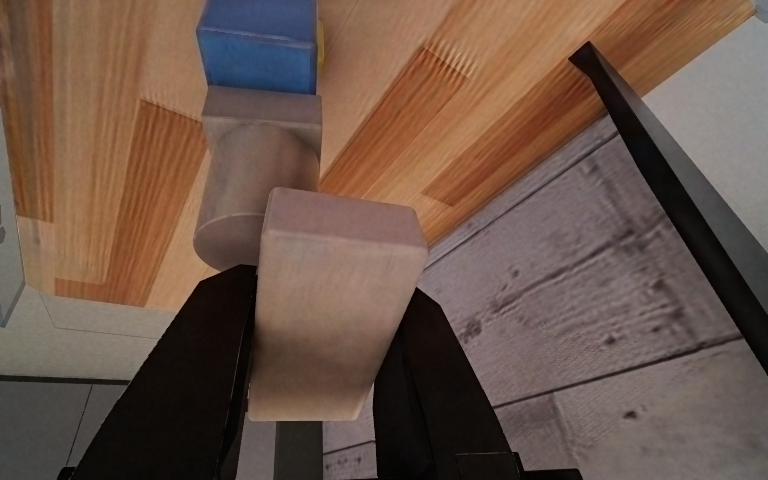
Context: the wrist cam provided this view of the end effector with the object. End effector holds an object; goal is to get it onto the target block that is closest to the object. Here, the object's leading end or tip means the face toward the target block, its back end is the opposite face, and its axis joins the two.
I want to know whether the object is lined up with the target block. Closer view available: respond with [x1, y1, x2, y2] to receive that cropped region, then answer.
[150, 60, 520, 430]
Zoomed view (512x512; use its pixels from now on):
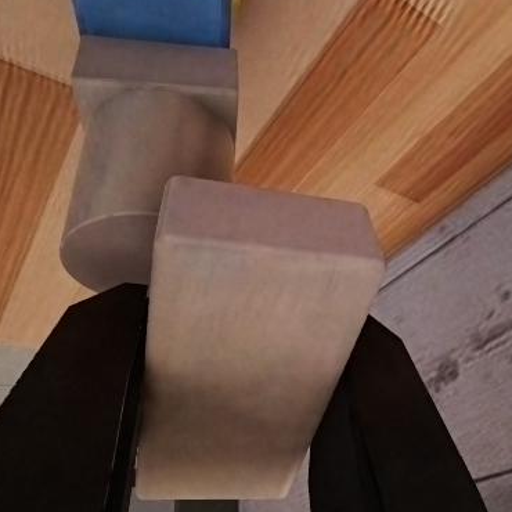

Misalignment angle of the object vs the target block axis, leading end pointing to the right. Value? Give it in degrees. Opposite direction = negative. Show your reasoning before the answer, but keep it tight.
Leading end at (239, 331)
10 mm back along its center line: (239, 377)
If it were straight, that would be at (240, 385)
The difference has a component of 2.3 px to the left
At about 6.15 px/mm, that's 2.3 / 6.15 = 0.4 mm
Its back end leans asin(0.4 / 10) = 2° that way, so its leading end points to the right
Final answer: 2

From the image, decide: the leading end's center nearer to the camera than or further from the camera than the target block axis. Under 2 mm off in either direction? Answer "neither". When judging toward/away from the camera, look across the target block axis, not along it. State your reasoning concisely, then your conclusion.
Leading end at (239, 331), target block at (151, 265)
Gap along the axis ≈ 10.7 mm
Pushed straight on, it lands at (238, 279)
Its miss has a component of 11.5 px further from the camera
Scale that way ≈ 2.9 px/mm
Offset = 11.5 / 2.9 = 4.0 mm
Final answer: further

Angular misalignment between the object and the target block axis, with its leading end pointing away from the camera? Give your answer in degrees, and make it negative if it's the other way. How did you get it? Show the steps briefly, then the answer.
If it were straight, the object would be seen about 65° from end-on
It's seen about 48° from end-on
Its back end leans 65 - 48 = 17° nearer to the camera, so its leading end points further from the camera
Final answer: 17

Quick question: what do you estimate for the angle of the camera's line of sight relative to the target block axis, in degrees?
58

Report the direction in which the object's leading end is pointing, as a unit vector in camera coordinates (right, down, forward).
[-0.13, -0.63, 0.77]

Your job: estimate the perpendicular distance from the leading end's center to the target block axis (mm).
16.0
